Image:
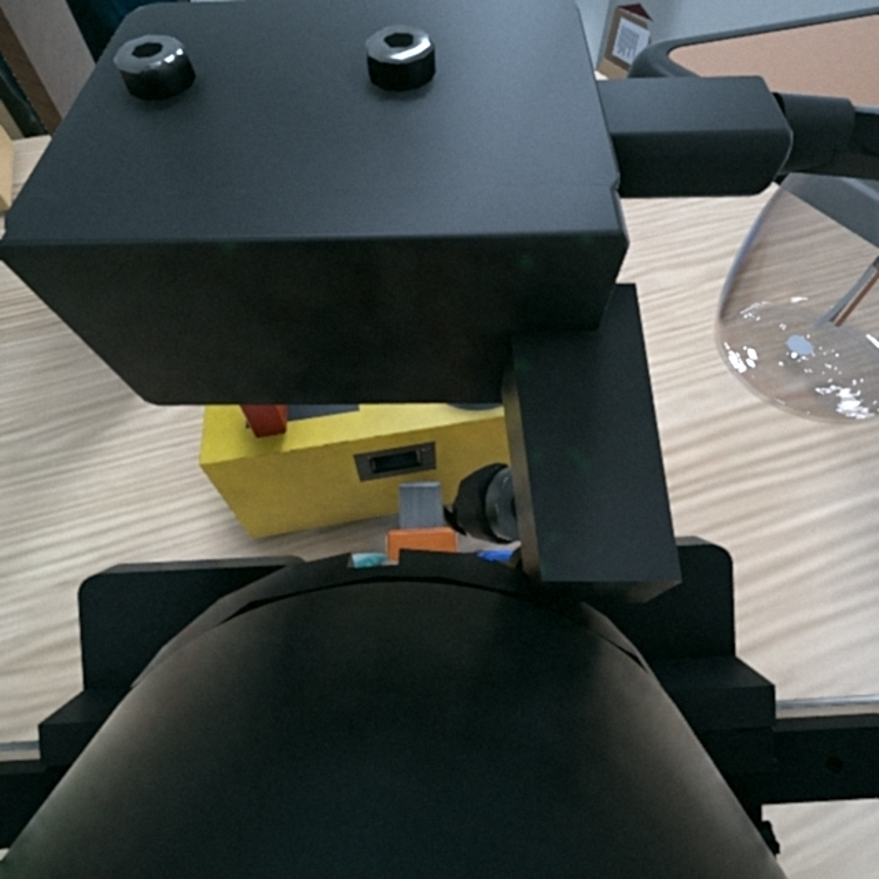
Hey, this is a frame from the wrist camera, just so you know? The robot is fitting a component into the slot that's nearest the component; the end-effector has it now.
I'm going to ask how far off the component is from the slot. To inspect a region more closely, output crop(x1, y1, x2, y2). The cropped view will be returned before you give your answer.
crop(330, 420, 500, 590)
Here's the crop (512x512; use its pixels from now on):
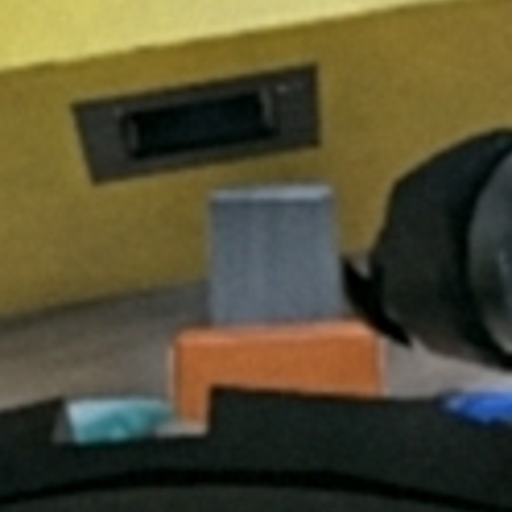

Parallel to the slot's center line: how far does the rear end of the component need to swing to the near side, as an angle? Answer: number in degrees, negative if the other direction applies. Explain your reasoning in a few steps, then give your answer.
If it were straight, the component would be seen about 58° from end-on
It's seen about 78° from end-on
Its rear end leans 78 - 58 = 20° to the far side, so its leading end points to the near side
Final answer: 20

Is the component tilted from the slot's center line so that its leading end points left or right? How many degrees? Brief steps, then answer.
Leading end at (271, 188)
10 mm back along its center line: (275, 289)
If it were straight, that would be at (289, 276)
The difference has a component of 15.5 px left
At about 10.37 px/mm, that's 15.5 / 10.37 = 1.5 mm
Its rear end leans asin(1.5 / 10) = 9° that way, so its leading end points right
Final answer: Right, 9 deg

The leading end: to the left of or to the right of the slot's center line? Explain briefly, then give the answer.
Leading end at (271, 188), slot at (201, 126)
Gap along the axis ≈ 5.9 mm
Pushed straight in, it lands at (261, 140)
Its miss has a component of 56.7 px right
Scale that way ≈ 9.98 px/mm
Offset = 56.7 / 9.98 = 5.7 mm
Final answer: Right

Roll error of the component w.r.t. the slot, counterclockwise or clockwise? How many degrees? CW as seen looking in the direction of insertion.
Counterclockwise, 2 deg

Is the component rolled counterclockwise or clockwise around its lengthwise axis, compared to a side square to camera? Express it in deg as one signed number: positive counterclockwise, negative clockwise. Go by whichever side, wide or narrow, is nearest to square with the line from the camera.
2

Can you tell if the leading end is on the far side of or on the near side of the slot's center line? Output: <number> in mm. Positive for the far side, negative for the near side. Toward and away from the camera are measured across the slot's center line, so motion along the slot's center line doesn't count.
4.5
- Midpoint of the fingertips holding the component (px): (287, 491)
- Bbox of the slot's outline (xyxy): [122, 91, 275, 159]
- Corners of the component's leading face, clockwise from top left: (206, 186), (334, 180), (334, 191), (210, 197)
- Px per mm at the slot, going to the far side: 5.7
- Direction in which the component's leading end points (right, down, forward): [-0.05, -0.96, 0.28]
